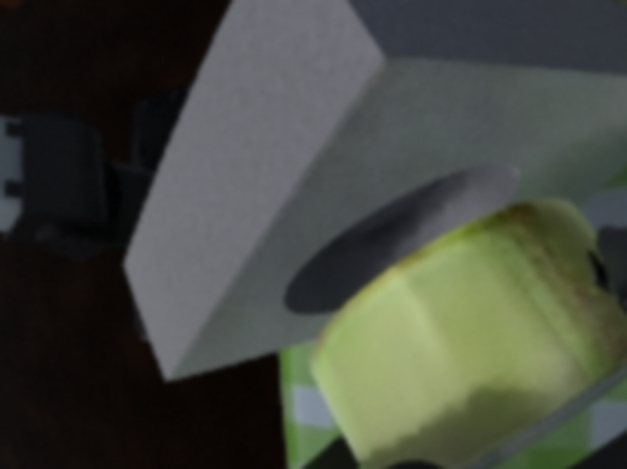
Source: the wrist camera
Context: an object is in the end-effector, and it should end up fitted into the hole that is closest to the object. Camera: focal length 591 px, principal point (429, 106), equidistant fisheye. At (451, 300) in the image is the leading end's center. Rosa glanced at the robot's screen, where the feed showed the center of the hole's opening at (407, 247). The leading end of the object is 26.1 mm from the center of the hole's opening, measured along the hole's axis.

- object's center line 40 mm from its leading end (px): (532, 424)
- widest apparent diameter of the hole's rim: 269 px
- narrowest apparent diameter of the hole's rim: 78 px
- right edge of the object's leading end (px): (577, 219)
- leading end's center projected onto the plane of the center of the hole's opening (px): (403, 223)
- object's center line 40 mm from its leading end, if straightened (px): (530, 425)
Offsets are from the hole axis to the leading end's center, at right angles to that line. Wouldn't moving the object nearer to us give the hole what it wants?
No
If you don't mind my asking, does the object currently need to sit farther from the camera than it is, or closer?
farther
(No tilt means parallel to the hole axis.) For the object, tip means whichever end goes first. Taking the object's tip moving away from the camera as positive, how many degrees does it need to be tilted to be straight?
-8°
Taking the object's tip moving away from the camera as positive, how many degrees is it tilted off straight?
8°
